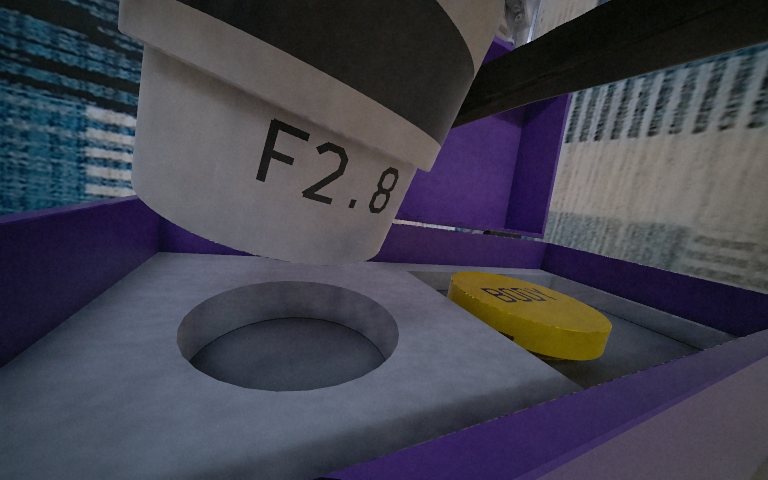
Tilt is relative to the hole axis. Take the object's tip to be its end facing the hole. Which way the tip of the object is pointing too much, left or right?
It points too much to the left.
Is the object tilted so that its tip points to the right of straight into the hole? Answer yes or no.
no
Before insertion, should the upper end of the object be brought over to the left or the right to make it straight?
left
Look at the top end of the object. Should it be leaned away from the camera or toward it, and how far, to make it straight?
Away from the camera, 13 degrees
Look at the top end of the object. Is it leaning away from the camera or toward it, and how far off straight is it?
Toward the camera, 13 degrees
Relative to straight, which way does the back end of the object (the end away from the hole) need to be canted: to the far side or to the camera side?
Far side
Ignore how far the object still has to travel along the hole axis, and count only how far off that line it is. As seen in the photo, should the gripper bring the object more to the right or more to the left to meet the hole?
It should bring it more to the right.
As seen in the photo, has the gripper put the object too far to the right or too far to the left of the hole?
It has put it too far to the left.
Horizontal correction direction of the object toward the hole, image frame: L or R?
R
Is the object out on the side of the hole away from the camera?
No
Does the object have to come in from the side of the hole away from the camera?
No
